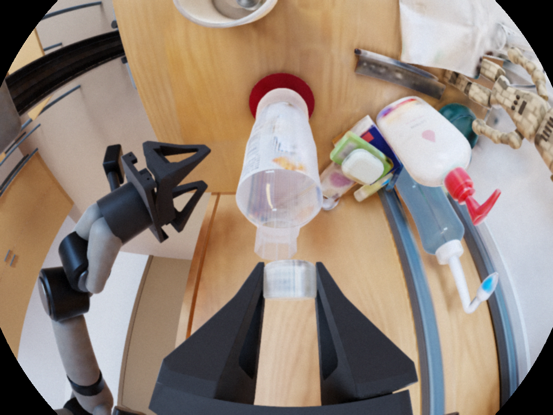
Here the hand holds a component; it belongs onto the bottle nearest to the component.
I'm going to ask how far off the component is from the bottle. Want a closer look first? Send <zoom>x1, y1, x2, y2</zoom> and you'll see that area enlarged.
<zoom>230, 200, 360, 330</zoom>
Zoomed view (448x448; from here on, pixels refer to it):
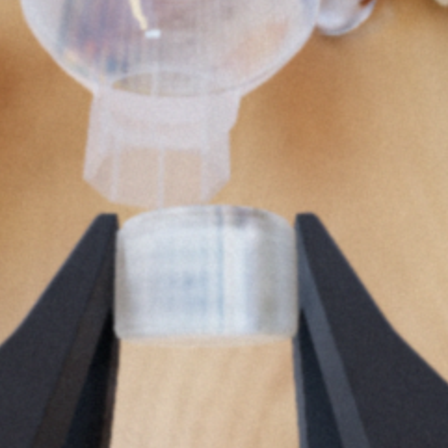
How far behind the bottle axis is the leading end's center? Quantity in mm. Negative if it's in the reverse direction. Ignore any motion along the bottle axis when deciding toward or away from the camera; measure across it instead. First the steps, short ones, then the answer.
Leading end at (206, 225), bottle at (155, 179)
Gap along the axis ≈ 6.5 mm
Pushed straight on, it lands at (206, 189)
Its miss has a component of 9.1 px away from the viewer
Scale that way ≈ 2.8 px/mm
Offset = 9.1 / 2.8 = 3.2 mm
Answer: 3.2
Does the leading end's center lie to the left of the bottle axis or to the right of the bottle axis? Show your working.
Leading end at (206, 225), bottle at (155, 179)
Gap along the axis ≈ 6.5 mm
Pushed straight on, it lands at (206, 189)
Its miss has a component of 50.6 px to the right
Scale that way ≈ 6.04 px/mm
Offset = 50.6 / 6.04 = 8.4 mm
Answer: Right
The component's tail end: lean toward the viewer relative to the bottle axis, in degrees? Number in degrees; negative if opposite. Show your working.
Leading end at (206, 225)
10 mm back along its center line: (206, 284)
If it were straight, that would be at (205, 282)
The difference has a component of 4.0 px away from the viewer
At about 2.14 px/mm, that's 4.0 / 2.14 = 1.9 mm
Its tail end leans asin(1.9 / 10) = 11° that way, so its leading end points toward the viewer
Answer: -11
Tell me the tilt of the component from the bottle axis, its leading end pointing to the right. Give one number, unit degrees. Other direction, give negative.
-1
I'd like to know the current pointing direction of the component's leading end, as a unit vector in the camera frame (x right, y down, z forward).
[0.01, -0.87, 0.50]
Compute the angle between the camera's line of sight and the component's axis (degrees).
76°
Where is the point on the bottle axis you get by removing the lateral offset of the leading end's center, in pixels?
(154, 215)
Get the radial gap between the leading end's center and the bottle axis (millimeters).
9.0 mm
